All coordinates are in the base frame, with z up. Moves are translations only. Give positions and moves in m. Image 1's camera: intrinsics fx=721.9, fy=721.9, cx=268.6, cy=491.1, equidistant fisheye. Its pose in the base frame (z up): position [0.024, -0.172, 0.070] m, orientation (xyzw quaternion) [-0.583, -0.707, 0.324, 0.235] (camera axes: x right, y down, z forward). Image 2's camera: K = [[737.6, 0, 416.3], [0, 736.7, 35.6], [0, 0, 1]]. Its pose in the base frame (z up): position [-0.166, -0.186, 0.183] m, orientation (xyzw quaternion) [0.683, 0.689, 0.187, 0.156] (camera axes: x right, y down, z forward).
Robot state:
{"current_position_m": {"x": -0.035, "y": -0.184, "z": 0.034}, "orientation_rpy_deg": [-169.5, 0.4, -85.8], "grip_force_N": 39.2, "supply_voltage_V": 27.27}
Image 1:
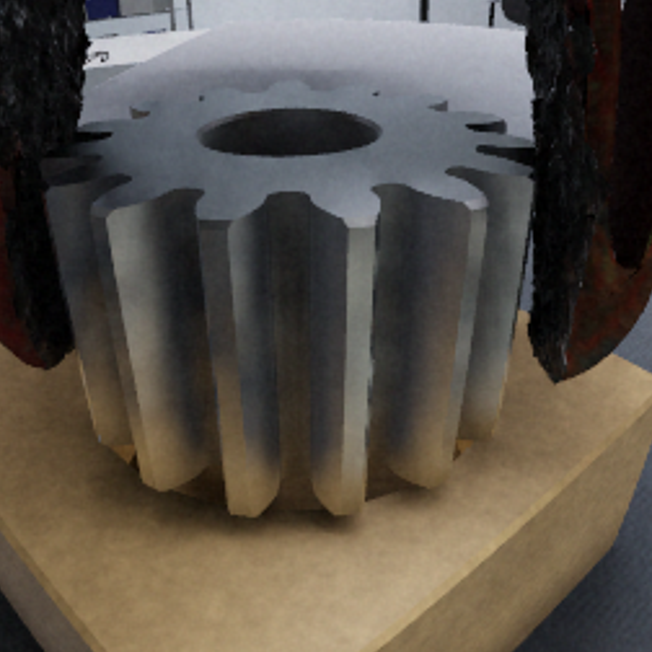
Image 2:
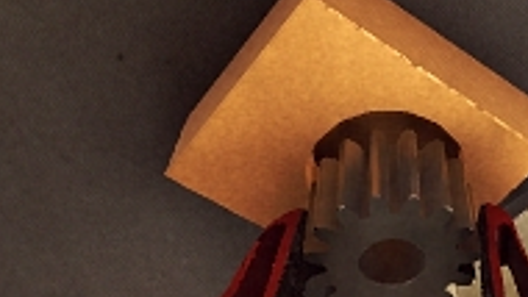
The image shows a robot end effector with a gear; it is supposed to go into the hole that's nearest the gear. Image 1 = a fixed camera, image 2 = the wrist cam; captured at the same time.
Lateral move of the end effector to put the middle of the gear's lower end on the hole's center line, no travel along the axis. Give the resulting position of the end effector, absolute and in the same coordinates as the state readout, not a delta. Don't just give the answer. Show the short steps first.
Now at {"x": -0.035, "y": -0.184, "z": 0.034}
Move by {"x": -0.003, "y": -0.001, "z": 0.000}
x: -0.035 - 0.003 = -0.038
y: -0.184 - 0.001 = -0.185
z: 0.034 + 0.000 = 0.034
Final answer: {"x": -0.038, "y": -0.185, "z": 0.034}
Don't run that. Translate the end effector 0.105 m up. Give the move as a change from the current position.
{"x": 0.000, "y": 0.000, "z": 0.105}
